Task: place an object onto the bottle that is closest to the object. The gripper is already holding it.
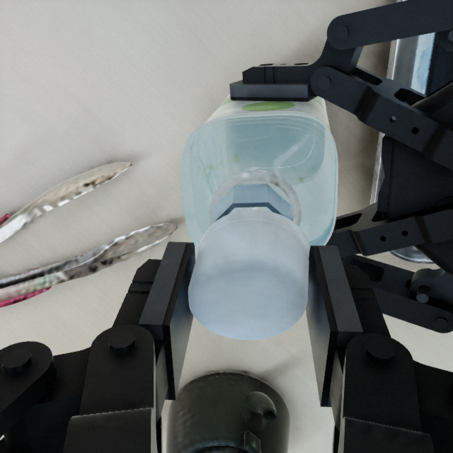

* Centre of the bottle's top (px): [252, 241]
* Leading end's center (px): [254, 252]
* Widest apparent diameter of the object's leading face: 110 px
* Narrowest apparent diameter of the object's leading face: 81 px
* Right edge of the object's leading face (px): [309, 253]
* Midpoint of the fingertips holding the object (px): [251, 284]
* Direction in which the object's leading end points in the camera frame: [0.06, -0.64, 0.77]
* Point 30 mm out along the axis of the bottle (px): [251, 295]
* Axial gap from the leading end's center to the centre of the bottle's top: 7.8 mm
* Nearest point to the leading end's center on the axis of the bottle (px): [252, 253]
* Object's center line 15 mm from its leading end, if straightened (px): [254, 279]
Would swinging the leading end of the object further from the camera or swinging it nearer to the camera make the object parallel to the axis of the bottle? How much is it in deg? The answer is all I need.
15° further
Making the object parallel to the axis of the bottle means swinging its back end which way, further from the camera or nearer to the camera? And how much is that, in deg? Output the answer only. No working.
15° nearer
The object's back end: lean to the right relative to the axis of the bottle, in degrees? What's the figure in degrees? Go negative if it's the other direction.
-1
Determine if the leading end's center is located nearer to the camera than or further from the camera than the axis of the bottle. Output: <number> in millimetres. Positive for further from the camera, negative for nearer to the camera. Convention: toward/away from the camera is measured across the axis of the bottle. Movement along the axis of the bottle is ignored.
-0.3
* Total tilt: 15°
